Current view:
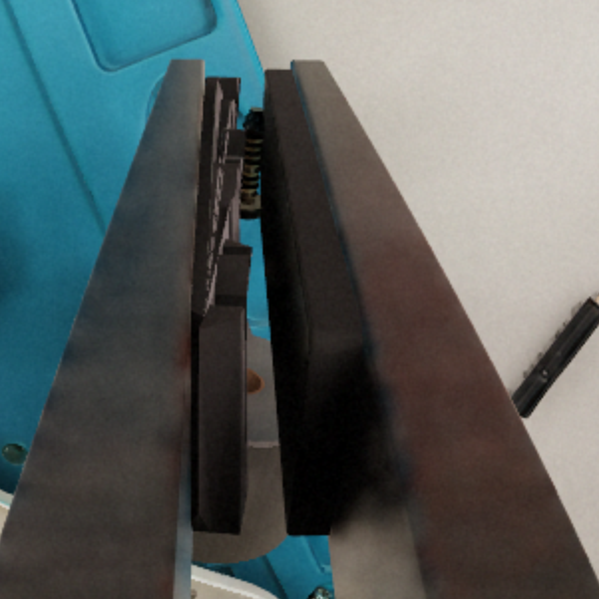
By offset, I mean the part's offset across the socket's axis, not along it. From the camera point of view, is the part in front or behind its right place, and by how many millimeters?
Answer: Behind, 3.2 mm

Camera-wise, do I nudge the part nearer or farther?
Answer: nearer

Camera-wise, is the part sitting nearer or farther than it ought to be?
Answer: farther

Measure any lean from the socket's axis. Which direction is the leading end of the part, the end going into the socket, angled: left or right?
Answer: right

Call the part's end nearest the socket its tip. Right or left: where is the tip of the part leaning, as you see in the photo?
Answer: right

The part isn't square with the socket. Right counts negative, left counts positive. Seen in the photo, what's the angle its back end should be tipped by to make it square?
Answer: -4°

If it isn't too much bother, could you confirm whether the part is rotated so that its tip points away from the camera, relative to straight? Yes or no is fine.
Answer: Yes

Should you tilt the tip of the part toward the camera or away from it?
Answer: toward

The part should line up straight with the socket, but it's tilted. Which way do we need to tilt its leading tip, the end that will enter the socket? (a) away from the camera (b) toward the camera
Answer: b

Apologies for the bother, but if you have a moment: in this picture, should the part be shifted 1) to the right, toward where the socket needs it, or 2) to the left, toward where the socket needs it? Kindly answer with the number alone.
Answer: 1
